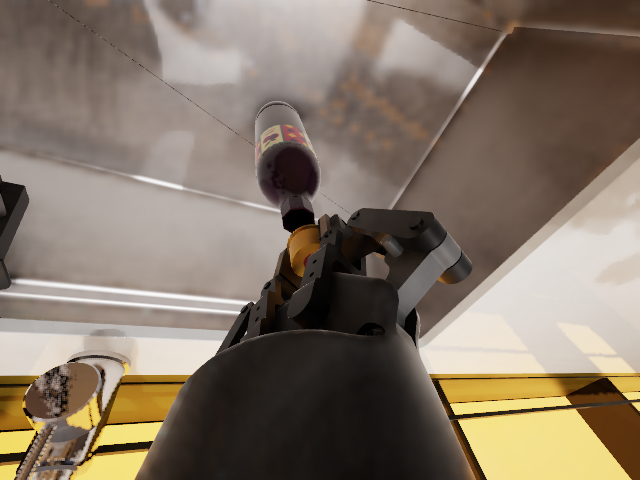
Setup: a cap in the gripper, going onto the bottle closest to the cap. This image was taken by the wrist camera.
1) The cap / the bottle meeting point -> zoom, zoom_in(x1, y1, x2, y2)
zoom_in(270, 190, 370, 290)
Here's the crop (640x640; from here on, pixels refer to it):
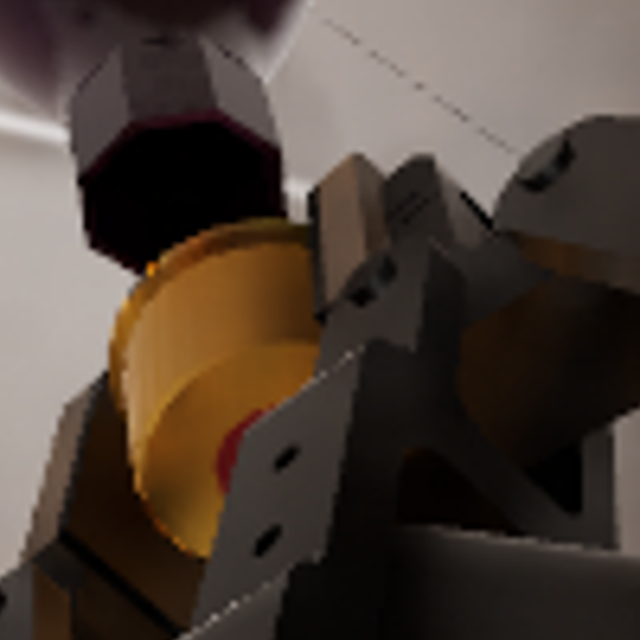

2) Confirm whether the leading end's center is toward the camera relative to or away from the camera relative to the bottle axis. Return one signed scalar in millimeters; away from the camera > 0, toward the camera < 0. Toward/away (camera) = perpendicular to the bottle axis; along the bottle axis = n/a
2.6

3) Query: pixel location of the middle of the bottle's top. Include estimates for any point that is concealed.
[184, 199]

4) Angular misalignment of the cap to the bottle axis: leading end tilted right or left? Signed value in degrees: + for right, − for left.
0

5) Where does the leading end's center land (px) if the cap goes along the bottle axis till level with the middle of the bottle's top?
[226, 208]

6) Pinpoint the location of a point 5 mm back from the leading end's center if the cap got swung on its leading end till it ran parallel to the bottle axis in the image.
[267, 384]

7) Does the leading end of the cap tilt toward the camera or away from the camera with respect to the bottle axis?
Away

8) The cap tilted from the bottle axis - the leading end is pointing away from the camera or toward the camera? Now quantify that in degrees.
Away, 9°

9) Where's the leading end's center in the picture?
[260, 353]

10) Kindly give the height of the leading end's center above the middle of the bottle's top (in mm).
26.4 mm

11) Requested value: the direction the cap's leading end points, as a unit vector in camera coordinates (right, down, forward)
[-0.15, -0.52, 0.84]

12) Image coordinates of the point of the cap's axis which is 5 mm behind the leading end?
[266, 378]
